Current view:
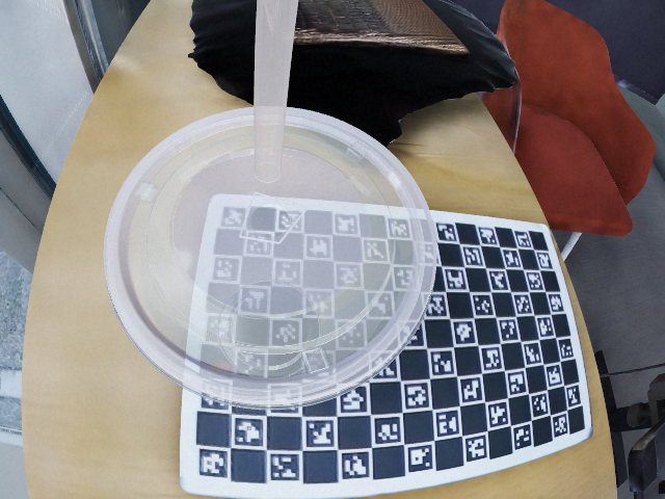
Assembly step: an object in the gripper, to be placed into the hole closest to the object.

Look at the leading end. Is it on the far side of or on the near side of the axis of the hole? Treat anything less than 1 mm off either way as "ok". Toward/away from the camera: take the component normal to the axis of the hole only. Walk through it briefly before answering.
Leading end at (267, 172), hole at (272, 214)
Gap along the axis ≈ 22.6 mm
Pushed straight in, it lands at (268, 225)
Its miss has a component of 10.4 px to the near side
Scale that way ≈ 3.02 px/mm
Offset = 10.4 / 3.02 = 3.4 mm
So: near side
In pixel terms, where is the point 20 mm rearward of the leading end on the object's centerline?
(270, 102)
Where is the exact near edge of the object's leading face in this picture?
(267, 183)
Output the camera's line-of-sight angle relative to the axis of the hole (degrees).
33 degrees
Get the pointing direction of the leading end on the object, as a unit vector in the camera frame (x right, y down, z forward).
[-0.17, 0.45, 0.88]
